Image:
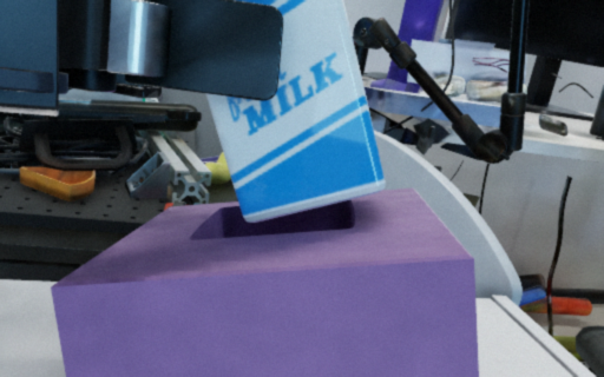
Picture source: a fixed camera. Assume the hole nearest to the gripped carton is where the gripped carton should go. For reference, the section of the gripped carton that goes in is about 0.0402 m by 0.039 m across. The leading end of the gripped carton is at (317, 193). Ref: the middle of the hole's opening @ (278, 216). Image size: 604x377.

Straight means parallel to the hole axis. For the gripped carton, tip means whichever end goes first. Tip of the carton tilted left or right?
Right
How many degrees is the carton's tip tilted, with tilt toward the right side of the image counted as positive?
10°
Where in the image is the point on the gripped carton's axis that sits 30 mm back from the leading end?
(291, 93)
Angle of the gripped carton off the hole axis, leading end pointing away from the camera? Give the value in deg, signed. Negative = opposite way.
2
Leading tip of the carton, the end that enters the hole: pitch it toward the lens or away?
Toward the lens
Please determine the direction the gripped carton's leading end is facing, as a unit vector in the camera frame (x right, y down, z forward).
[0.26, 0.95, 0.19]
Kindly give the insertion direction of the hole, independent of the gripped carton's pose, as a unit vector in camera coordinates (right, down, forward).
[0.09, 0.98, 0.16]
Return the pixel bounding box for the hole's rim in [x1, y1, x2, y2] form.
[183, 196, 357, 240]
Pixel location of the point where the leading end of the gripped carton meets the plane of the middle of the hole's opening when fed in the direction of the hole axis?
(319, 213)
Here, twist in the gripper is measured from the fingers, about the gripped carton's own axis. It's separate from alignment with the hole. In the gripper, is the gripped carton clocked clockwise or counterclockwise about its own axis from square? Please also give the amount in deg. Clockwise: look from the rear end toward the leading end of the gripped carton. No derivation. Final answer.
Clockwise, 5°
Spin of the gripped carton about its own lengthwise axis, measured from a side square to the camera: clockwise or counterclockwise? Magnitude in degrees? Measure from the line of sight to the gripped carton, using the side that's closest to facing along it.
Clockwise, 5°
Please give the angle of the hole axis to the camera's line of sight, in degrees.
78°
